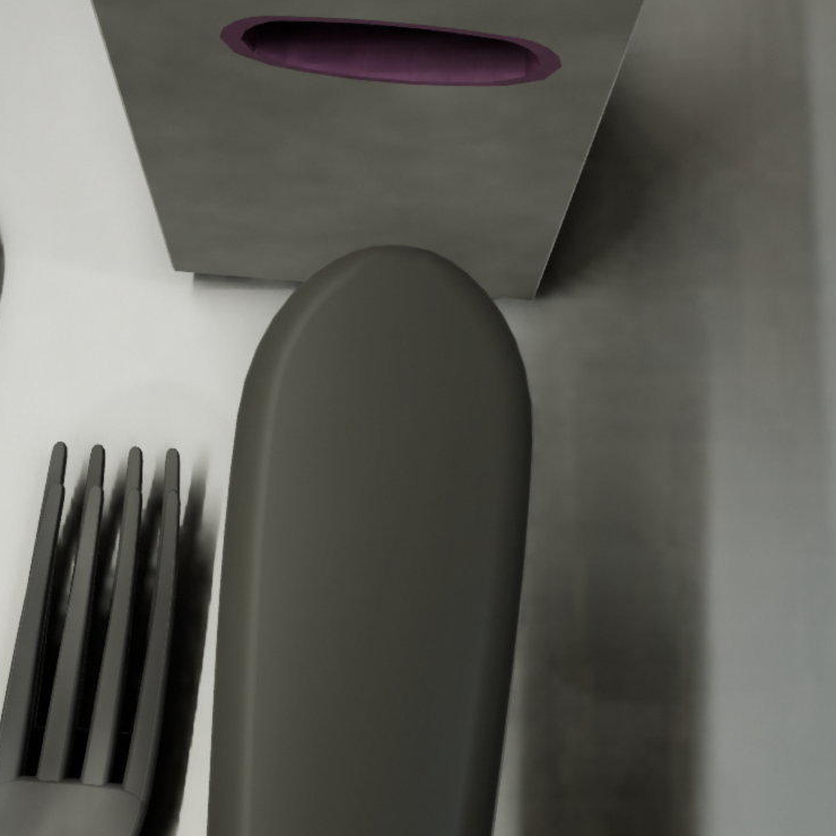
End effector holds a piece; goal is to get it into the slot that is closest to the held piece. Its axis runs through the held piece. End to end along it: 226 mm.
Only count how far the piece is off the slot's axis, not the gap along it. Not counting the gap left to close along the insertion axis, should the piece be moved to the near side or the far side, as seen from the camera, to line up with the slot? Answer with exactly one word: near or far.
near
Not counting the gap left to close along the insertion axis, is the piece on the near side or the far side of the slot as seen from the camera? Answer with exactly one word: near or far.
far
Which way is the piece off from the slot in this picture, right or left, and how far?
Right, 2.1 mm
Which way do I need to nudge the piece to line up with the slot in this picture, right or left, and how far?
Left, 2.1 mm
